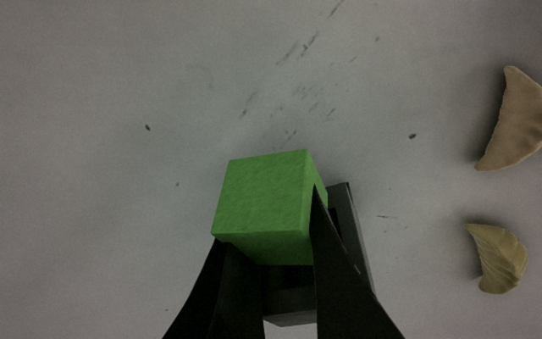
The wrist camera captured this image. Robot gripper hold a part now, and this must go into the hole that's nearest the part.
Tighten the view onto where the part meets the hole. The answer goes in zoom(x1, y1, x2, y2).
zoom(230, 130, 420, 320)
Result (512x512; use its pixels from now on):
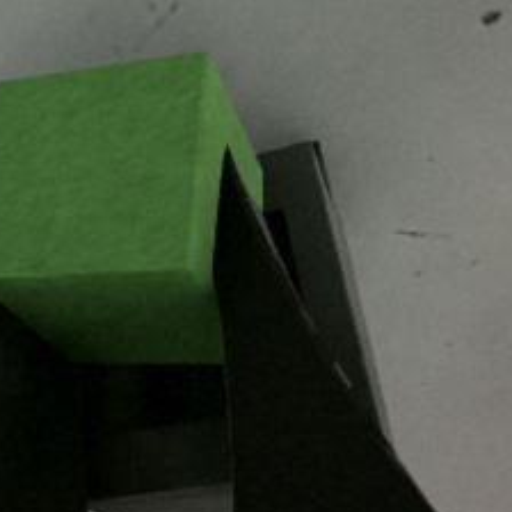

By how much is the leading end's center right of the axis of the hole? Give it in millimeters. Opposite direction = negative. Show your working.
Leading end at (161, 265), hole at (200, 316)
Gap along the axis ≈ 11.1 mm
Pushed straight in, it lands at (180, 290)
Its miss has a component of 18.0 px left
Scale that way ≈ 5.58 px/mm
Offset = 18.0 / 5.58 = 3.2 mm
So: -3.2

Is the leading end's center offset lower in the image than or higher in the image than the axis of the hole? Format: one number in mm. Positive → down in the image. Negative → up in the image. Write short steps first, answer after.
Leading end at (161, 265), hole at (200, 316)
Gap along the axis ≈ 11.1 mm
Pushed straight in, it lands at (180, 290)
Its miss has a component of 28.0 px up in the image
Scale that way ≈ 5.46 px/mm
Offset = 28.0 / 5.46 = 5.1 mm
So: -5.1

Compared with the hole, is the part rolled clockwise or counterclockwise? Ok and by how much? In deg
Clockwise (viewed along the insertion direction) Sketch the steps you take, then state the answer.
Across its leading end, its midline runs from (68, 269) to (262, 261)
Matched to the hole, that would run from (67, 285) to (261, 243)
So it's rolled about 10° clockwise
So: 10 degrees clockwise

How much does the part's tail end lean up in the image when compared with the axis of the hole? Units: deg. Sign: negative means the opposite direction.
1

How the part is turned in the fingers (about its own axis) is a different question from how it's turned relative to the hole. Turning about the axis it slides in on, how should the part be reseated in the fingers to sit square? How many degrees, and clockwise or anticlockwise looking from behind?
10 degrees anticlockwise

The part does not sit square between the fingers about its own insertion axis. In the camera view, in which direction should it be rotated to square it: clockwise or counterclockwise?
Counterclockwise

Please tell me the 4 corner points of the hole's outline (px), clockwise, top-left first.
(102, 248), (283, 207), (323, 400), (110, 433)

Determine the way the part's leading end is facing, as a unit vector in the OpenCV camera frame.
[0.37, 0.57, 0.74]

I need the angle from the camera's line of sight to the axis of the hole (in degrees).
26

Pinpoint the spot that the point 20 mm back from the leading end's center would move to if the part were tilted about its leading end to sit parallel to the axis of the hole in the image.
(117, 211)

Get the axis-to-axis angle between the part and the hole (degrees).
1
